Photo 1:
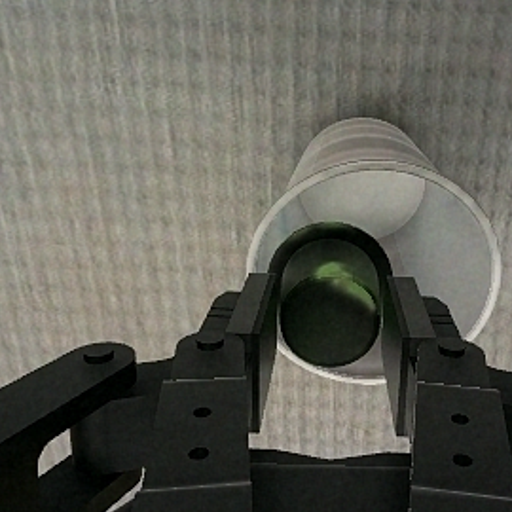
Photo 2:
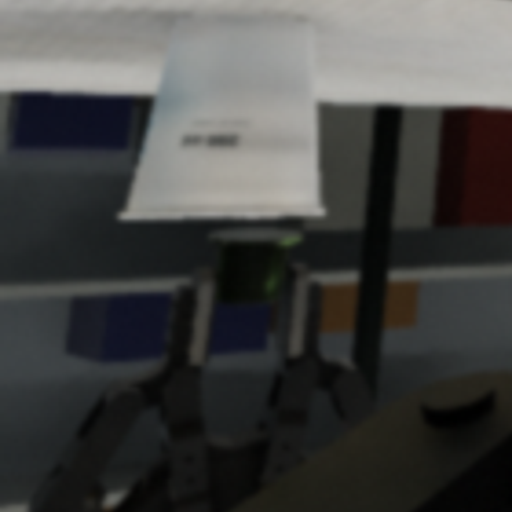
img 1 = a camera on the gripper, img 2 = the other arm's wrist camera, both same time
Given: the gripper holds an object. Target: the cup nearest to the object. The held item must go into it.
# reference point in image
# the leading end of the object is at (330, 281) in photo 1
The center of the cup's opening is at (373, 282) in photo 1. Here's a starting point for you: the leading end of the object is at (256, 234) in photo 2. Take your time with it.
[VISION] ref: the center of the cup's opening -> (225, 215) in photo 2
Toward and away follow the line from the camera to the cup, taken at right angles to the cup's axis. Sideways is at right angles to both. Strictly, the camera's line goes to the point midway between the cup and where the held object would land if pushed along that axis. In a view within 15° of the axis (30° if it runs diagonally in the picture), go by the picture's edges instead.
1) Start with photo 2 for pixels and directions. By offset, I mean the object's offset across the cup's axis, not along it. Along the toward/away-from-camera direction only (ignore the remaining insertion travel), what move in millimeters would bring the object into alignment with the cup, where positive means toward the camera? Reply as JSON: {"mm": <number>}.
{"mm": 6.6}
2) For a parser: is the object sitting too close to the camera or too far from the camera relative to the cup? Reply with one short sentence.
It is too far from the camera.
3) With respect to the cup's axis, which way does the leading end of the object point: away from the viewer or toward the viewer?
Toward
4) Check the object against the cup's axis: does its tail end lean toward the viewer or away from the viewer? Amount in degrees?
Away, 10°
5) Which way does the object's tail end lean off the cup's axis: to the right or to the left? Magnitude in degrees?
Left, 1°
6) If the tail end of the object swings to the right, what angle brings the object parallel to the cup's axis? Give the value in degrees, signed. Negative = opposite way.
1
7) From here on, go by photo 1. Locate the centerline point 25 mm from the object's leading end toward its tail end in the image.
(330, 317)
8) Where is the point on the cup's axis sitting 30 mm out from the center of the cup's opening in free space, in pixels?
(381, 343)
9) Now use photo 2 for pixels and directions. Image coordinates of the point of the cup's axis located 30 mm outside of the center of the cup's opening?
(217, 287)
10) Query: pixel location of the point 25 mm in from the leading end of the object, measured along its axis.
(248, 292)
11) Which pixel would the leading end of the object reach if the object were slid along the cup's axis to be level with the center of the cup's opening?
(258, 215)
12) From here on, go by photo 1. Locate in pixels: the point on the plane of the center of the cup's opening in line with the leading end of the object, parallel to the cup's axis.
(329, 267)
